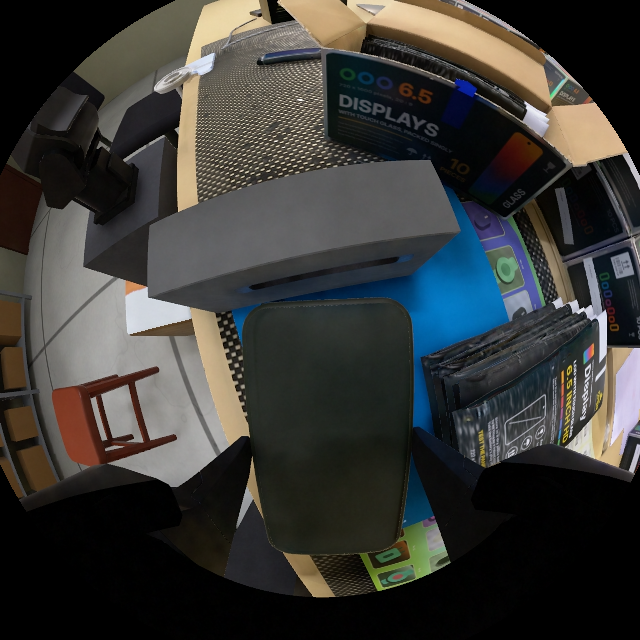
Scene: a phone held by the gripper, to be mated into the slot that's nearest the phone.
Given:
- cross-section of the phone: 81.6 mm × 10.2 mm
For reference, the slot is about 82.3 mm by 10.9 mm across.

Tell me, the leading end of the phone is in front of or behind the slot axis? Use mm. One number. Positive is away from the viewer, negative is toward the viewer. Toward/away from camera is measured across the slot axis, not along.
-11

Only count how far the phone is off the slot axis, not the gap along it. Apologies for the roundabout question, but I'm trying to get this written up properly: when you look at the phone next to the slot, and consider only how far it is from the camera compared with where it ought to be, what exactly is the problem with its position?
It's too close to the camera

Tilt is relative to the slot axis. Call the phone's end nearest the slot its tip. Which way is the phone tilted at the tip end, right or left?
Right

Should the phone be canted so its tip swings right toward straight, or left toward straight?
Left

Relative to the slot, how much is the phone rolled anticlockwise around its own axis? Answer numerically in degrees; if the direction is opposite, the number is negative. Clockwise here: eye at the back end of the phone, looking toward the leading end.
-1
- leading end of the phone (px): (325, 300)
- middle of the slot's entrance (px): (324, 272)
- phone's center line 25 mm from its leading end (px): (327, 353)
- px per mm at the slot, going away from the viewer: 0.5
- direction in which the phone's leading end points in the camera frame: [-0.04, -1.00, 0.06]
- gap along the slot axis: 16 mm
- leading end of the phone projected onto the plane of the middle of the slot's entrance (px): (319, 267)
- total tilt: 8 deg
